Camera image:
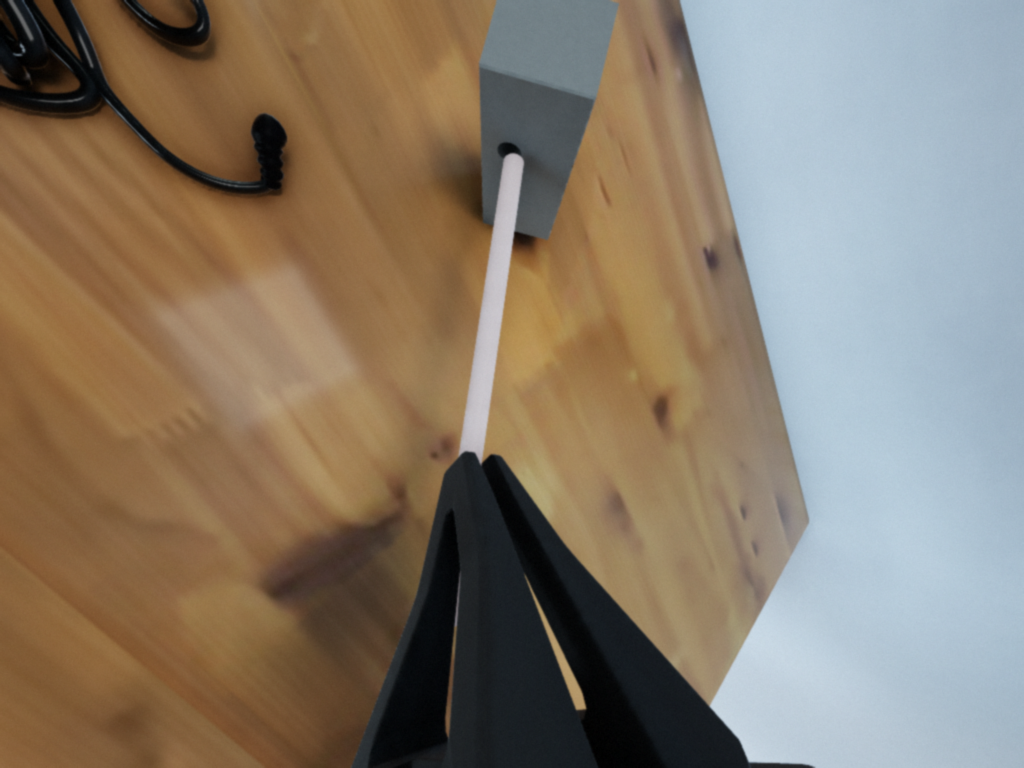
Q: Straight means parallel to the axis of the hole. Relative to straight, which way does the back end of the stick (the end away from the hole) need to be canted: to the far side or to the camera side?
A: Far side
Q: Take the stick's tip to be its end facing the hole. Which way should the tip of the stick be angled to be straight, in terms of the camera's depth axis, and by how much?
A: Toward the camera, 5°
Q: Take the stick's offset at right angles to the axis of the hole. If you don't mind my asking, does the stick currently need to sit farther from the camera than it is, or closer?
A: farther
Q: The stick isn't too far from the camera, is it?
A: No, it isn't.
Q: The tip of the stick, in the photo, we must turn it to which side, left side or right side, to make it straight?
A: right
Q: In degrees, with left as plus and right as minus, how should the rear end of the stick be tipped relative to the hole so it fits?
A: +5°
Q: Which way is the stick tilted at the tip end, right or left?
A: Left
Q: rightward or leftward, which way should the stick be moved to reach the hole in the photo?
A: leftward
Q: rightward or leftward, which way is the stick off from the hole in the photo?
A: rightward
